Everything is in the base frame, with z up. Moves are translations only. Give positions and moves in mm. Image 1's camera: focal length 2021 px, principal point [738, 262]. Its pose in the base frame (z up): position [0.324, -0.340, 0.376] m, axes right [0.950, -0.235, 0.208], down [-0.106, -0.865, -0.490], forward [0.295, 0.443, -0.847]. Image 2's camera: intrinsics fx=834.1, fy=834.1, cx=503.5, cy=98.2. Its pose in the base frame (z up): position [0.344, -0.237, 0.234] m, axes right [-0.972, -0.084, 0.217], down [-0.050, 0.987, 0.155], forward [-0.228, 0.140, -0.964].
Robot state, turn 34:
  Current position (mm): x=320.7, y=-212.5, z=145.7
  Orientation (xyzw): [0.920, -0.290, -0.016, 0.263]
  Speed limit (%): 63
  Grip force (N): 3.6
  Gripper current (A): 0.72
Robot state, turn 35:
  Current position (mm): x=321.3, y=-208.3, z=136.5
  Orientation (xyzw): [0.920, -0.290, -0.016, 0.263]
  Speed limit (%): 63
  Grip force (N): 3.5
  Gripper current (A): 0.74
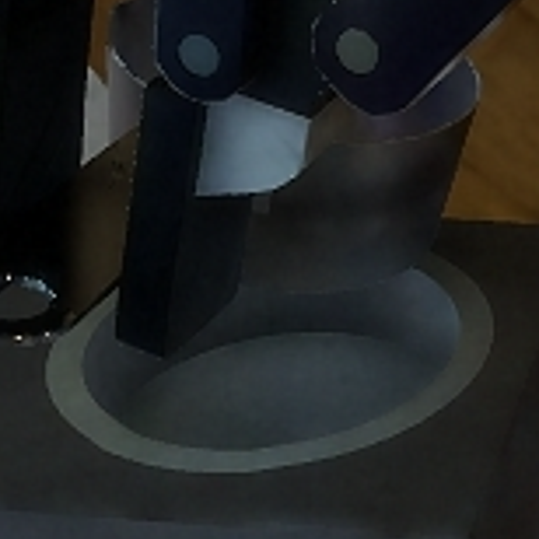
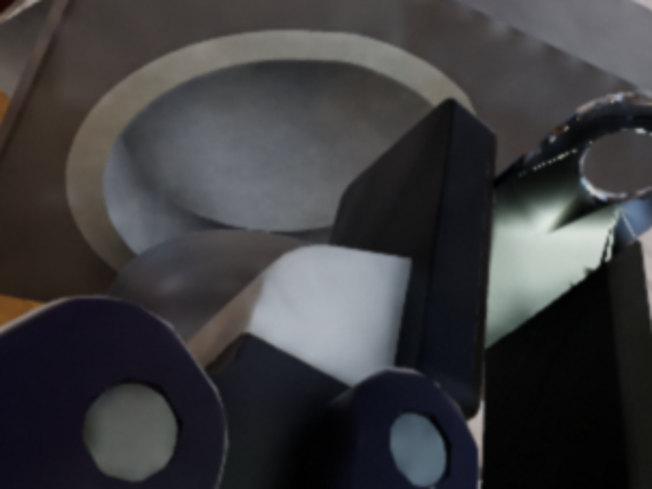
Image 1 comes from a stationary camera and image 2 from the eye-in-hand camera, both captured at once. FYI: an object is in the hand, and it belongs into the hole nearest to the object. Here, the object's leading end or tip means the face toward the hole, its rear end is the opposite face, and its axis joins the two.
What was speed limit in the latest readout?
63%

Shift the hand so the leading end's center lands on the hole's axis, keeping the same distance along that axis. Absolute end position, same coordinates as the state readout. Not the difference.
x=317.0, y=-230.5, z=149.6
